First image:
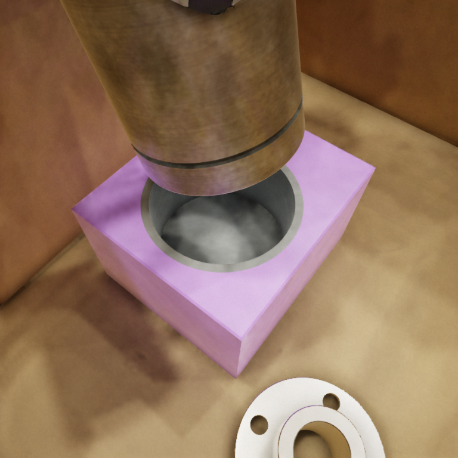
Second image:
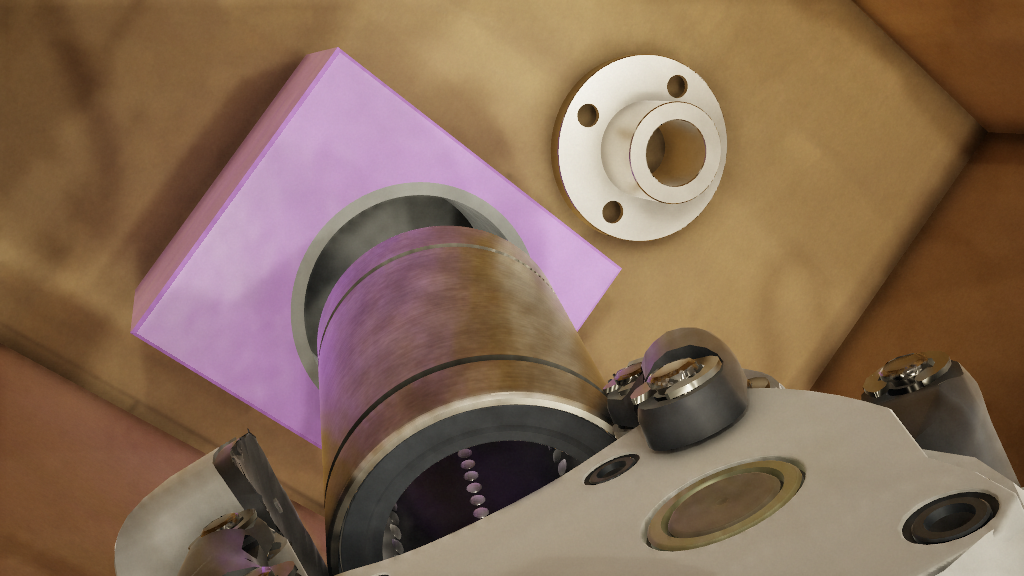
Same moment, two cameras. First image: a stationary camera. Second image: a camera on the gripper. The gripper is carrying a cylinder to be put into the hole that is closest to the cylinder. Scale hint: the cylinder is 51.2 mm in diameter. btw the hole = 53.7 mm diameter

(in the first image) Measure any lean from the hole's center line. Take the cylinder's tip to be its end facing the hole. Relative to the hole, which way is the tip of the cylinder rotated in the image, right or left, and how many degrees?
Right, 13 degrees

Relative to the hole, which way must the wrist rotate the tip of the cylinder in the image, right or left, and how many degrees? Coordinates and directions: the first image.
Left, 13 degrees

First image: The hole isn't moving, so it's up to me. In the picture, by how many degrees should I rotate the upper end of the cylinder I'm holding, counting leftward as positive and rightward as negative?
-13°

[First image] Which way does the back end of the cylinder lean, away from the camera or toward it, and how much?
Away from the camera, 7 degrees.

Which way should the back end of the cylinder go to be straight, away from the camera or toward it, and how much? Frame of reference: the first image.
Toward the camera, 7 degrees.

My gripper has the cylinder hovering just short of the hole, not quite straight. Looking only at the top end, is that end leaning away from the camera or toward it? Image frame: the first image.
Away from the camera.

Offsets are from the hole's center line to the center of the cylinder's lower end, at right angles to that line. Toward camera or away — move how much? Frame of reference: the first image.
2 mm toward the camera.

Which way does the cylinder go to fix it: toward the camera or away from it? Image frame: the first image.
Toward the camera, 2 mm.
